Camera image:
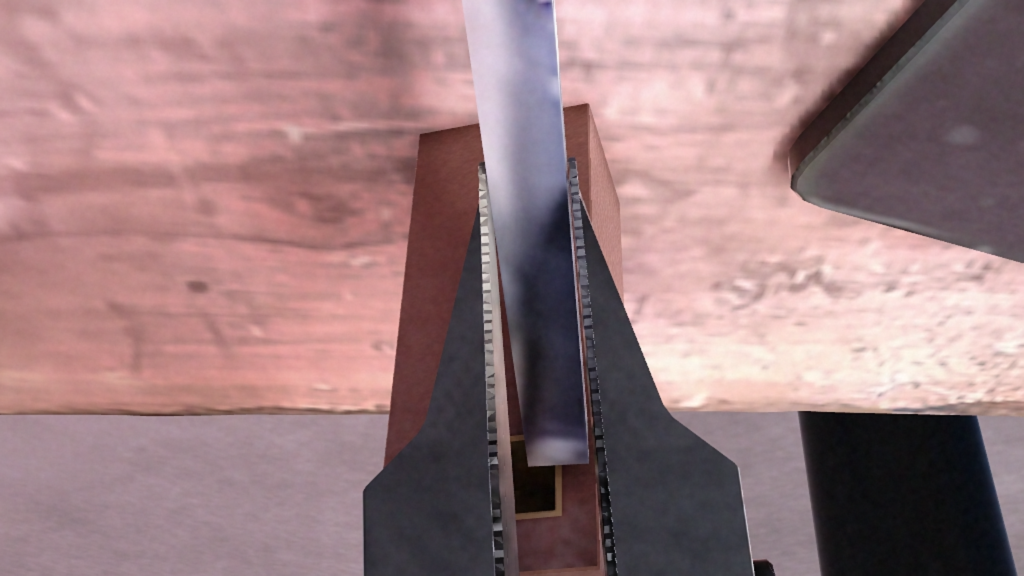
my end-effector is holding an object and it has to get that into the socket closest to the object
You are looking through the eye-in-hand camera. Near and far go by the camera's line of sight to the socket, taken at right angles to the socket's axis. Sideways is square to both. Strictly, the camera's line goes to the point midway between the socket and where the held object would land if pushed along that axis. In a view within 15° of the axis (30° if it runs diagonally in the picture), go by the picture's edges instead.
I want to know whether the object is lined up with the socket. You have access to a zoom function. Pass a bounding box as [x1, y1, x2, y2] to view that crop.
[400, 246, 730, 576]
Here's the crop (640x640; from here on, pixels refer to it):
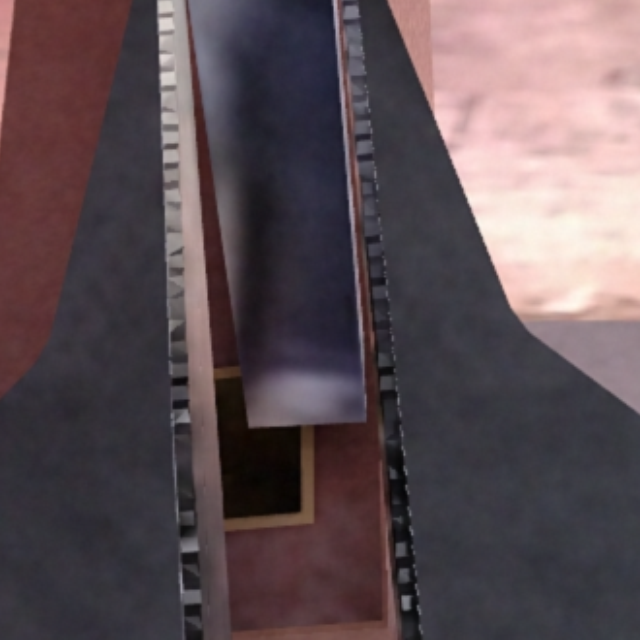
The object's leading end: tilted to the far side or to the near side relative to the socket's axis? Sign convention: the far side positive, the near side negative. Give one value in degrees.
-6
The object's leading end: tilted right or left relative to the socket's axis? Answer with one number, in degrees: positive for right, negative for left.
-14
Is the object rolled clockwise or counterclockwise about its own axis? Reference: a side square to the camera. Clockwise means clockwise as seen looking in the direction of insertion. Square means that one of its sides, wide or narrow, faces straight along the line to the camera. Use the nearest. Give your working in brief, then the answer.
Across its leading end, its midline runs from (249, 381) to (364, 376)
Square to the camera, that would run from (249, 385) to (364, 373)
So it's rolled about 4° clockwise
Answer: Clockwise
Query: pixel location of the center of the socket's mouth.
(226, 447)
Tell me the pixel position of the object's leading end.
(306, 379)
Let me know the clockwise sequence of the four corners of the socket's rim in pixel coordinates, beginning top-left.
(156, 385), (301, 369), (301, 512), (149, 526)
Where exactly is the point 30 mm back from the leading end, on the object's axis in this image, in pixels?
(271, 54)
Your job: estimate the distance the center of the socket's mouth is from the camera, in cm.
15.0 cm
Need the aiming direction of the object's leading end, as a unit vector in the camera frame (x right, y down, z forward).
[0.10, 0.74, 0.67]
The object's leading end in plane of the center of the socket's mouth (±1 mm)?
No
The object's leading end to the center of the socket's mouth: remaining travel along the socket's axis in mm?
7.7 mm
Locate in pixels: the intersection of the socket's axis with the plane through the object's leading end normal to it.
(196, 399)
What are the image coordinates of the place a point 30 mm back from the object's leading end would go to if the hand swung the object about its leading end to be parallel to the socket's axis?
(182, 143)
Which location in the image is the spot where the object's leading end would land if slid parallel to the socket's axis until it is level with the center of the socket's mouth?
(332, 427)
